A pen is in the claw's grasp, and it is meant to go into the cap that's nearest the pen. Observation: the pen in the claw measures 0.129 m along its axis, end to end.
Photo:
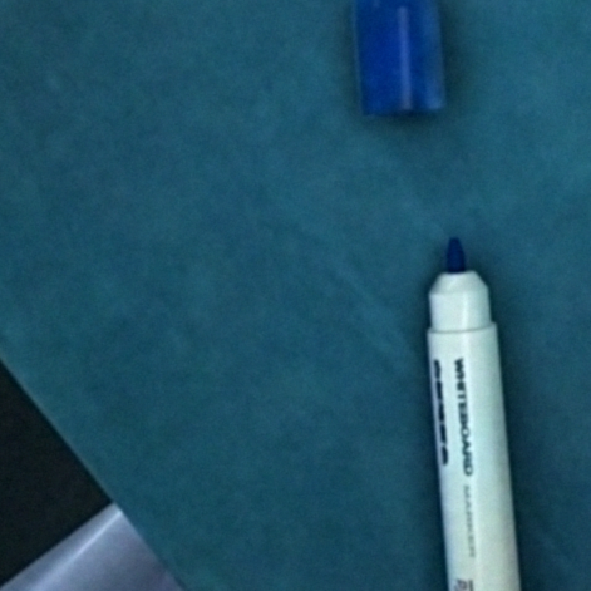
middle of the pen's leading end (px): [453, 237]
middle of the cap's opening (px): [403, 114]
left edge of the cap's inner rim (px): [372, 116]
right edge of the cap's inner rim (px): [434, 111]
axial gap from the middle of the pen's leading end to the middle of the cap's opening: 29 mm
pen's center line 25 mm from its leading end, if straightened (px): [462, 346]
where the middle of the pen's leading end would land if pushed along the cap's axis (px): [443, 111]
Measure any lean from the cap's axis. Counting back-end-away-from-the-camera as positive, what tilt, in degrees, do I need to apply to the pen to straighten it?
6 degrees
